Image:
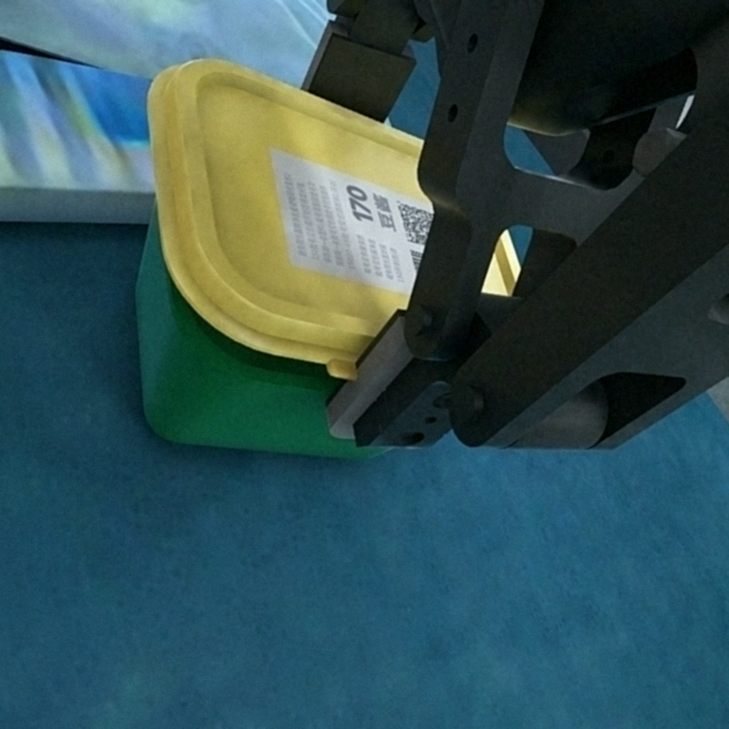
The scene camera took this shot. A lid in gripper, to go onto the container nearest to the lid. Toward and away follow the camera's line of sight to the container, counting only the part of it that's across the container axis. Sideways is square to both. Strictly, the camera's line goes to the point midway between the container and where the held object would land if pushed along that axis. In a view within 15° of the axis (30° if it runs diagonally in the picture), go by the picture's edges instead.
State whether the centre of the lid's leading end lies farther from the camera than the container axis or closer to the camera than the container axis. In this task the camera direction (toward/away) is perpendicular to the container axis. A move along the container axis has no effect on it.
closer
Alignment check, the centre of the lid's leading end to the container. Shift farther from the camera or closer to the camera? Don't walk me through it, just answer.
farther
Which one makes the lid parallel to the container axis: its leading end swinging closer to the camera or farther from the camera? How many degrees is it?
farther, 1 degree
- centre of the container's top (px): (354, 267)
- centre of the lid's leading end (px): (361, 233)
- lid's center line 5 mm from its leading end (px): (373, 219)
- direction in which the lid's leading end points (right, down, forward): [-0.54, 0.50, 0.68]
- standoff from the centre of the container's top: 11 mm
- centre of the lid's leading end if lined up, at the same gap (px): (377, 240)
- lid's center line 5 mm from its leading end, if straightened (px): (372, 219)
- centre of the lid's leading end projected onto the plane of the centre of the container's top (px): (337, 261)
